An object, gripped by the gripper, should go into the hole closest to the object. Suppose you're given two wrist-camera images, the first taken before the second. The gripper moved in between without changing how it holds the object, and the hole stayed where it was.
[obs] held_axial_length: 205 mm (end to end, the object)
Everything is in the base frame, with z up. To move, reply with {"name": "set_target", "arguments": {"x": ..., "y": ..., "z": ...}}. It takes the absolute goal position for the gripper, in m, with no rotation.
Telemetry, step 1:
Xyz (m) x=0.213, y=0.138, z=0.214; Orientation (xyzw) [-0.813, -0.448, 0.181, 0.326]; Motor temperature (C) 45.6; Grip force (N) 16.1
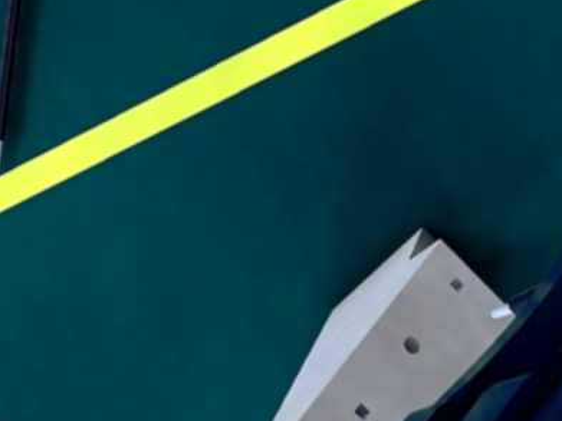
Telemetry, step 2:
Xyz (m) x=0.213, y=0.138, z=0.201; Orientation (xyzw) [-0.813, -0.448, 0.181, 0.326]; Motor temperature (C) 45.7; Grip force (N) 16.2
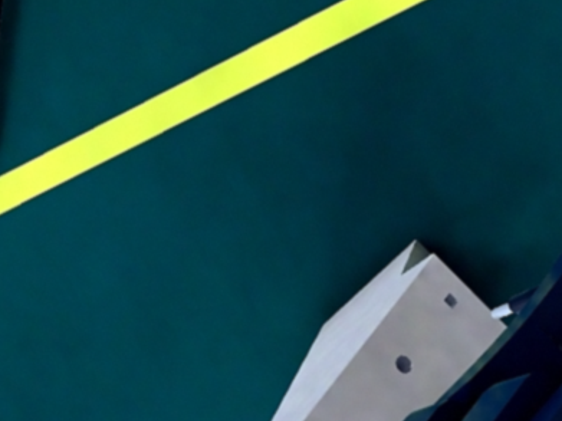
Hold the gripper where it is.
{"name": "set_target", "arguments": {"x": 0.213, "y": 0.138, "z": 0.201}}
